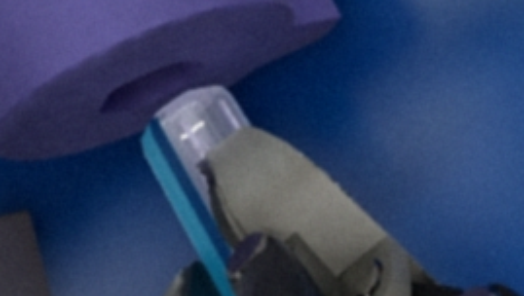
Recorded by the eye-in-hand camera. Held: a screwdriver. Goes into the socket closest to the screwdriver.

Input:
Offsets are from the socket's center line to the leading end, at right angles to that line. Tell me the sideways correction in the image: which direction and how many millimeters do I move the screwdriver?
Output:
Left, 4 mm
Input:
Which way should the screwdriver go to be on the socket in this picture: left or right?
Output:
left
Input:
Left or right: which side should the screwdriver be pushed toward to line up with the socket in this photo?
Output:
left
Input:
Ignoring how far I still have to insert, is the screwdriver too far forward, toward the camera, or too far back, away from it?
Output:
It's too far back.
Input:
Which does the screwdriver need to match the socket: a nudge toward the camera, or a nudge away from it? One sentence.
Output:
It needs a nudge toward the camera.
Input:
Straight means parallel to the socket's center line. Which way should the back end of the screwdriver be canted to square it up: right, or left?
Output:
It should be canted left.
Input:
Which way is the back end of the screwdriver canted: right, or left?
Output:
It's canted right.
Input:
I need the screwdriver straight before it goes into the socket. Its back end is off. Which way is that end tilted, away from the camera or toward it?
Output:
Toward the camera.
